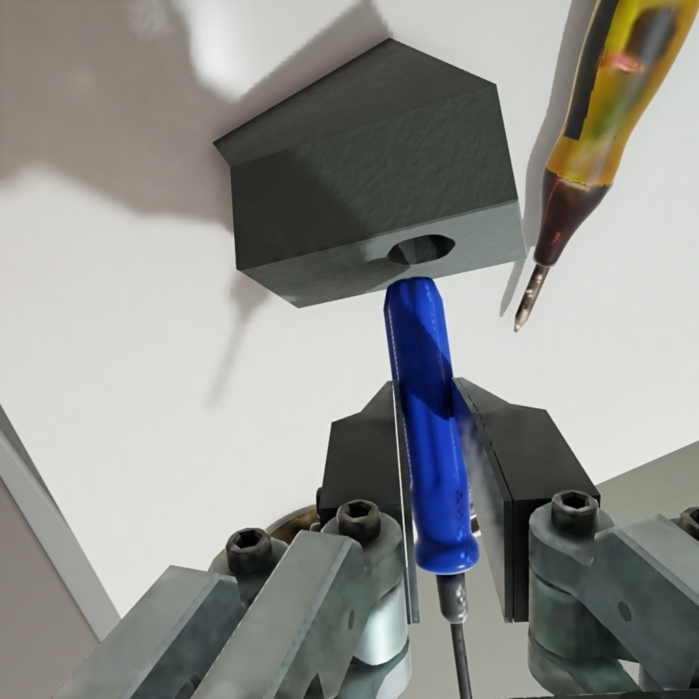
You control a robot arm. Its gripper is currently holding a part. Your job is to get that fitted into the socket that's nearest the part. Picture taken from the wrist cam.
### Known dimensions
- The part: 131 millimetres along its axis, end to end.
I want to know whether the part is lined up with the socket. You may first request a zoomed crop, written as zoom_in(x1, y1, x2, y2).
zoom_in(260, 190, 540, 470)
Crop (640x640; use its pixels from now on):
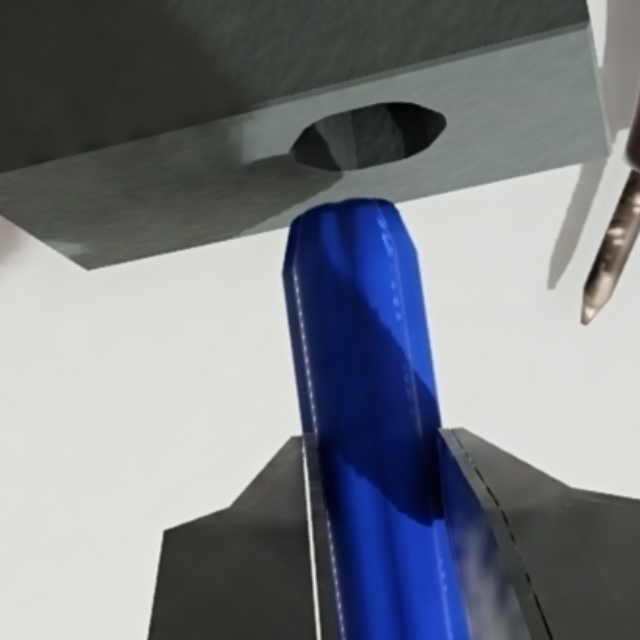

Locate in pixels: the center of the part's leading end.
(341, 204)

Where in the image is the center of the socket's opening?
(367, 138)

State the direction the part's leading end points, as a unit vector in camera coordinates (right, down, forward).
[-0.13, -0.99, 0.06]

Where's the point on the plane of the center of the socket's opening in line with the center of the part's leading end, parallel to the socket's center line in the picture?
(334, 153)

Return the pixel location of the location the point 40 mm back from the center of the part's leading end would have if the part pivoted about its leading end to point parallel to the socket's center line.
(395, 593)

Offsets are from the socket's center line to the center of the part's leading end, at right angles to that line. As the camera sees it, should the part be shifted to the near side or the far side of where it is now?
the near side

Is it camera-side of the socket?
No.

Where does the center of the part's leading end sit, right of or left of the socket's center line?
left

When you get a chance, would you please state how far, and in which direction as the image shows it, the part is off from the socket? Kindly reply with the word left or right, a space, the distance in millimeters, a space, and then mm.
left 3.5 mm

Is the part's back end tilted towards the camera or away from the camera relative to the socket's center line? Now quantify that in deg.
away, 11°

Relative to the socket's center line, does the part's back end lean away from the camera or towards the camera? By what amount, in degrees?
away, 11°

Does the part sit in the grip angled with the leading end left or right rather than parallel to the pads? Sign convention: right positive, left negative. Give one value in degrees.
-3
